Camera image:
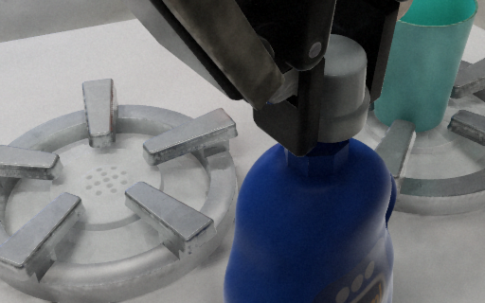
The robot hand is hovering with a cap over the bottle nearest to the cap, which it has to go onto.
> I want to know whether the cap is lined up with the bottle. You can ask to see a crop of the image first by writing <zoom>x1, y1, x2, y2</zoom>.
<zoom>210, 20, 410, 220</zoom>
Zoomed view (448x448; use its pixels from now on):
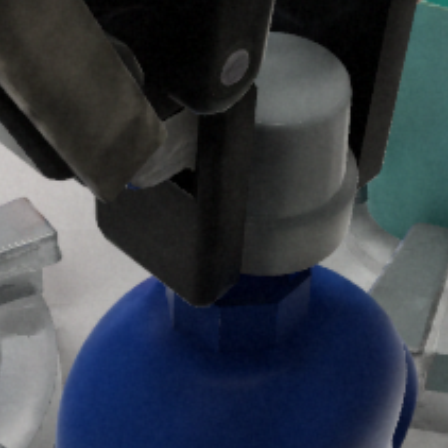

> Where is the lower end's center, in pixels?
(257, 211)

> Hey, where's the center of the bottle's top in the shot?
(238, 261)

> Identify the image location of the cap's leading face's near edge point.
(253, 277)

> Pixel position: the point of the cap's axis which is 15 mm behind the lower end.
(268, 127)

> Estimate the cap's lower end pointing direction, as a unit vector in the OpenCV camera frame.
[-0.01, 0.68, 0.73]

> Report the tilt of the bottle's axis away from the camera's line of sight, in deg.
50.8°

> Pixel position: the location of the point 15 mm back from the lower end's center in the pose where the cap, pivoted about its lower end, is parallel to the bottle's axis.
(263, 119)

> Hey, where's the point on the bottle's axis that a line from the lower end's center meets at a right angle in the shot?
(239, 238)

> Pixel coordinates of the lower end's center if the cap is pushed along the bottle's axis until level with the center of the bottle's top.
(256, 233)

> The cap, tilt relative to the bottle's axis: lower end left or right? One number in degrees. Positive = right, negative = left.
-3.0

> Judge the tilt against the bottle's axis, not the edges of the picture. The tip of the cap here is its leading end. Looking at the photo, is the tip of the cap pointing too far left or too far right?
It's pointing too far left.

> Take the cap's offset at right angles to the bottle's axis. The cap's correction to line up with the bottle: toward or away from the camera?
Toward

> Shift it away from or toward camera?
Toward

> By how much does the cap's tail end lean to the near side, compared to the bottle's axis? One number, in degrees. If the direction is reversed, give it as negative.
6.3

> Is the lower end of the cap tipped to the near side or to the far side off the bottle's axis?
Far side
